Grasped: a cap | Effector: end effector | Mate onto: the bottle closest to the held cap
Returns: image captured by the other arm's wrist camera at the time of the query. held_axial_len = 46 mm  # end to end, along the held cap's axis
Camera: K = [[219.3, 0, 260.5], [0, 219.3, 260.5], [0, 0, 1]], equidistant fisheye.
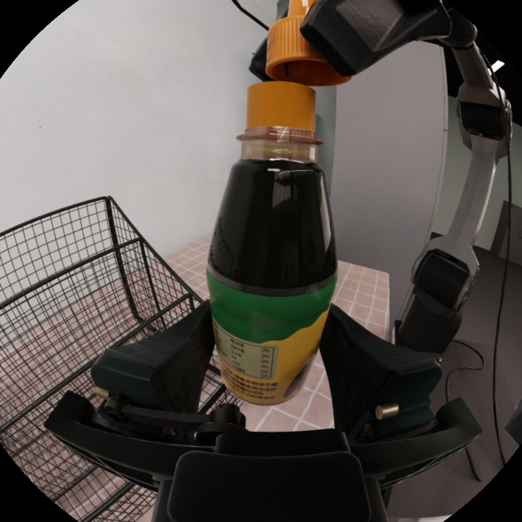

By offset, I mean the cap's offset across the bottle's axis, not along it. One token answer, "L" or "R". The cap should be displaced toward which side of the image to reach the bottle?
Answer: L
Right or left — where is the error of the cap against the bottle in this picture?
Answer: Right
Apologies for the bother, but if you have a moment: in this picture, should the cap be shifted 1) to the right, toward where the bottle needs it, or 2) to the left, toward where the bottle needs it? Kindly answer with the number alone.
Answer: 2
